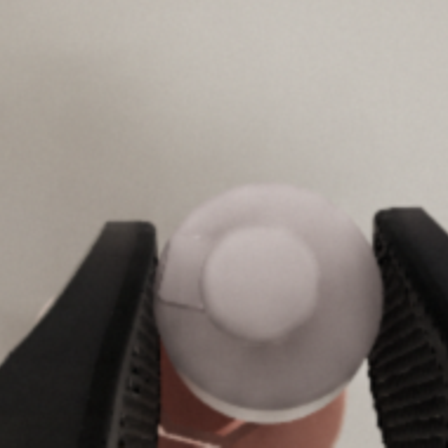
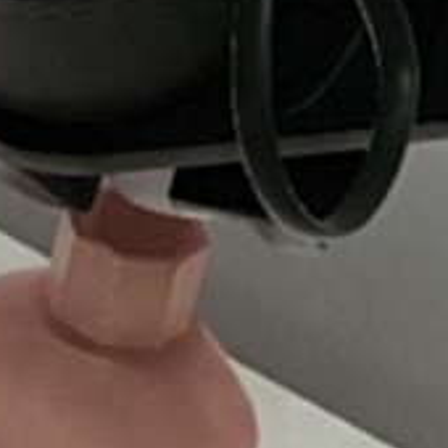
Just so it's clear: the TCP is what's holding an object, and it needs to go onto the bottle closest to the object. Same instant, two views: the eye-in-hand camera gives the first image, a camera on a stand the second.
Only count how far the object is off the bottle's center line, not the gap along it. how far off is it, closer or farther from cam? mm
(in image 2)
farther, 4 mm
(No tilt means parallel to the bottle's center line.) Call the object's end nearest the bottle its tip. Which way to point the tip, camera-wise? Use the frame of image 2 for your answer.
Away from the camera.
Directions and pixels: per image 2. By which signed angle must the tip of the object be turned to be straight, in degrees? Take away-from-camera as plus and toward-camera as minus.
+7.1°
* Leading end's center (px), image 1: [266, 316]
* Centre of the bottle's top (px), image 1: [214, 363]
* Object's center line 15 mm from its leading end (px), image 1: [268, 288]
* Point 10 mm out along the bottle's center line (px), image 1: [226, 356]
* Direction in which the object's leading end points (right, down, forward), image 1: [0.00, 0.39, 0.92]
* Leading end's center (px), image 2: [197, 183]
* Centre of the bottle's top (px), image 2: [138, 223]
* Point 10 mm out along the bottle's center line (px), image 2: [153, 160]
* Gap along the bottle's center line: 6 mm
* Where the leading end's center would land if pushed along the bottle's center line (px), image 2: [188, 220]
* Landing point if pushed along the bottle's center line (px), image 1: [257, 321]
